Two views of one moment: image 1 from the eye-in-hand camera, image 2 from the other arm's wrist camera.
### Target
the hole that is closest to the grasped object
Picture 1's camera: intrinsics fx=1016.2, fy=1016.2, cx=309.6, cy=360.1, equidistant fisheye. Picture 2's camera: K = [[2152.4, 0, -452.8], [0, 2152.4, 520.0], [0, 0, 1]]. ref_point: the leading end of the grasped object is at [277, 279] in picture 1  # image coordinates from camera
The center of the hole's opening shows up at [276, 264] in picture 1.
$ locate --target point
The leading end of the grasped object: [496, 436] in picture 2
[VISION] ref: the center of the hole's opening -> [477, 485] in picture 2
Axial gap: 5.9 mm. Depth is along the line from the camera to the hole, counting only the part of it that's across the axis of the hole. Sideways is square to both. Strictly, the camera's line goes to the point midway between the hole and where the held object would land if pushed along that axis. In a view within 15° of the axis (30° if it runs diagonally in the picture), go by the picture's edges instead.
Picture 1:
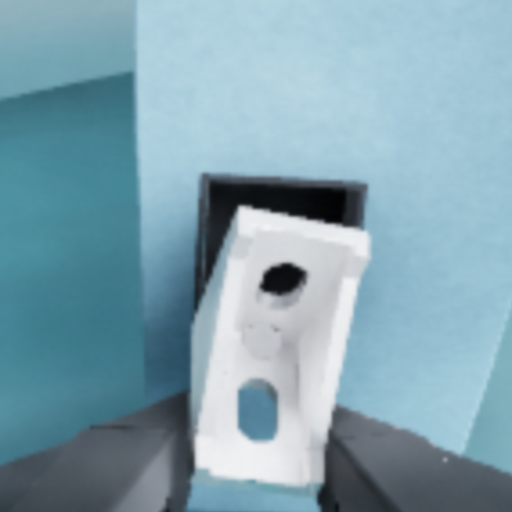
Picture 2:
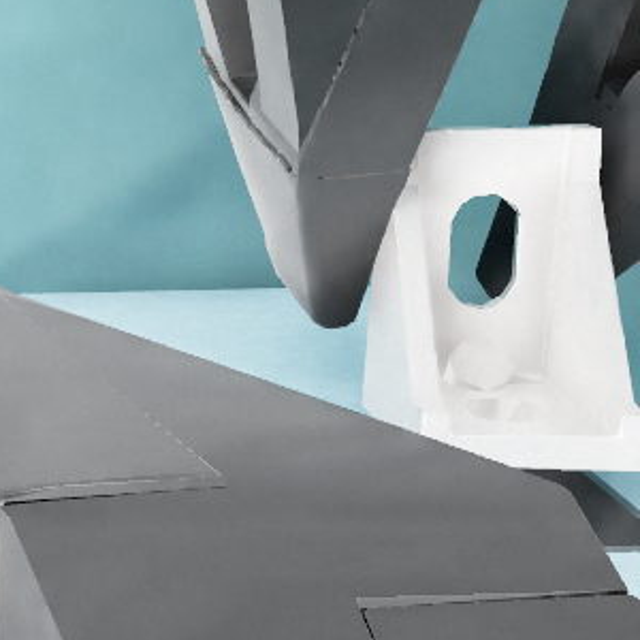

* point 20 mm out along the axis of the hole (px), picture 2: [507, 283]
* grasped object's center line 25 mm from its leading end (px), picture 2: [518, 167]
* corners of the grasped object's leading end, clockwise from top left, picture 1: [233, 205], [372, 231], [314, 342], [192, 322]
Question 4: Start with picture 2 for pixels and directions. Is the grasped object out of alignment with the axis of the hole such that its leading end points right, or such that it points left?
right
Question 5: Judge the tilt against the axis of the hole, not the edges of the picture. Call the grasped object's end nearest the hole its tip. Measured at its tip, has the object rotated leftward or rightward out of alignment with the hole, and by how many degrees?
Rightward, 4°
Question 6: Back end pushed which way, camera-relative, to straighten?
Toward the camera.
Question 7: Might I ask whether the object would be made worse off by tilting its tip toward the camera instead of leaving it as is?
Yes
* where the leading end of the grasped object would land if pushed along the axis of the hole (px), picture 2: [487, 495]
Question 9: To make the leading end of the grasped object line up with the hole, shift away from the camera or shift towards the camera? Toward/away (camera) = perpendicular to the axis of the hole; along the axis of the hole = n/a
away
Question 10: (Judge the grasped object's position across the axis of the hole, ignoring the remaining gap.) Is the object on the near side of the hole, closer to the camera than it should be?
Yes
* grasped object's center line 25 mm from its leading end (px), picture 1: [277, 427]
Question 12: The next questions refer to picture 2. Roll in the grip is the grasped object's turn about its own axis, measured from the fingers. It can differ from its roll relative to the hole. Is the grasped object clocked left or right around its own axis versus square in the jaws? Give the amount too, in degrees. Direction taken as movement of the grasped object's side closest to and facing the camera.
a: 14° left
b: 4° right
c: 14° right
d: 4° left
a
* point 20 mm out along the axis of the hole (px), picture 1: [275, 363]
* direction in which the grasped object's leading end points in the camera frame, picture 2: [0.03, 0.97, 0.25]
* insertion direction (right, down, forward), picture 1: [-0.02, -0.75, 0.67]
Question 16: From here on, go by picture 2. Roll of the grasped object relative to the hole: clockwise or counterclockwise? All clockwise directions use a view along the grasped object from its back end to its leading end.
clockwise
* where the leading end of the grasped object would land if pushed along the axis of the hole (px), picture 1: [277, 252]
